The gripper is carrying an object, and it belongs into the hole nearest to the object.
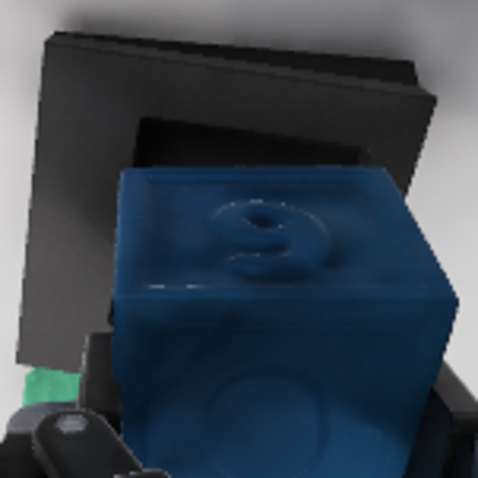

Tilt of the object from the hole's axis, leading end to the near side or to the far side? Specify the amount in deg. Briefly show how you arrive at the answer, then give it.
If it were straight, the object would be seen about 21° from end-on
It's seen about 30° from end-on
Its tail end leans 30 - 21 = 9° to the far side, so its leading end points to the near side
So: Near side, 9 deg
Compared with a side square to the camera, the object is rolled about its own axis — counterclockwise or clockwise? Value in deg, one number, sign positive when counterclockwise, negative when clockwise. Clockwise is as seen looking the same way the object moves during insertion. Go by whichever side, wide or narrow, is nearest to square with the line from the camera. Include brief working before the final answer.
Across its leading end, its midline runs from [118, 278] to [361, 280]
Square to the camera, that would run from [122, 304] to [363, 252]
So it's rolled about 15° clockwise
So: -15
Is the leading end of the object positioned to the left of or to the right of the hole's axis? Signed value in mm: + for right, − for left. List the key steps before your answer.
Leading end at [239, 279], hole at [230, 243]
Gap along the axis ≈ 27.0 mm
Pushed straight in, it lands at [232, 242]
Its miss has a component of 2.3 px right
Scale that way ≈ 3.99 px/mm
Offset = 2.3 / 3.99 = 0.6 mm
So: 0.6
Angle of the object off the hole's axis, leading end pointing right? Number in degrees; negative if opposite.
0
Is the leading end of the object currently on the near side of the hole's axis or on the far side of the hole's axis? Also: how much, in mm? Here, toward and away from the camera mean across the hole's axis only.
Near side, 0.2 mm
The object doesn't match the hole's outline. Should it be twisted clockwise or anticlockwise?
clockwise
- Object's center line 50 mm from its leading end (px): [264, 417]
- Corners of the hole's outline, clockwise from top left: [139, 114], [372, 148], [311, 357], [107, 325]
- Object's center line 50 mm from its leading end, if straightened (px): [256, 378]
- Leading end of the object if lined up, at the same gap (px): [236, 280]
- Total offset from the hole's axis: 0.6 mm
